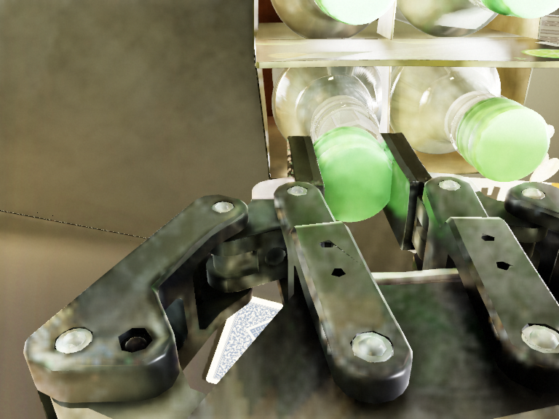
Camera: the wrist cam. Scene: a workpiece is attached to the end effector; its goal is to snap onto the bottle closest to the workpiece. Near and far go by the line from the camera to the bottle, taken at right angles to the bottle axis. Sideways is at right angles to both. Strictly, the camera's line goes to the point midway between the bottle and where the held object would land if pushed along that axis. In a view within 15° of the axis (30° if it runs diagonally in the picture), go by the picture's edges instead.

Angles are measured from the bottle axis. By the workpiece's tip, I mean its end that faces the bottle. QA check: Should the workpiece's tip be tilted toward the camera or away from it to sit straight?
The tip should be tilted 5.2° away from the camera.
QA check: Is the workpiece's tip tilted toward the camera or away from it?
The tip is tilted 5.2° toward the camera.
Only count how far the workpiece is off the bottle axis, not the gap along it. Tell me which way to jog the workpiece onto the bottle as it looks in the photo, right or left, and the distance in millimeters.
Right, 5 millimeters
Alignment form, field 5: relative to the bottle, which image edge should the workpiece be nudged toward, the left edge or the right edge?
Right edge
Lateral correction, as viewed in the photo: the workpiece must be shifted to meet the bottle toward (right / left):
Right
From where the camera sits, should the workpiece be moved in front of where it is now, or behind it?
in front
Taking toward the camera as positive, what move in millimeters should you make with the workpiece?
1 mm
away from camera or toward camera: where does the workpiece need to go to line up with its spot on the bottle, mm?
toward camera, 1 mm
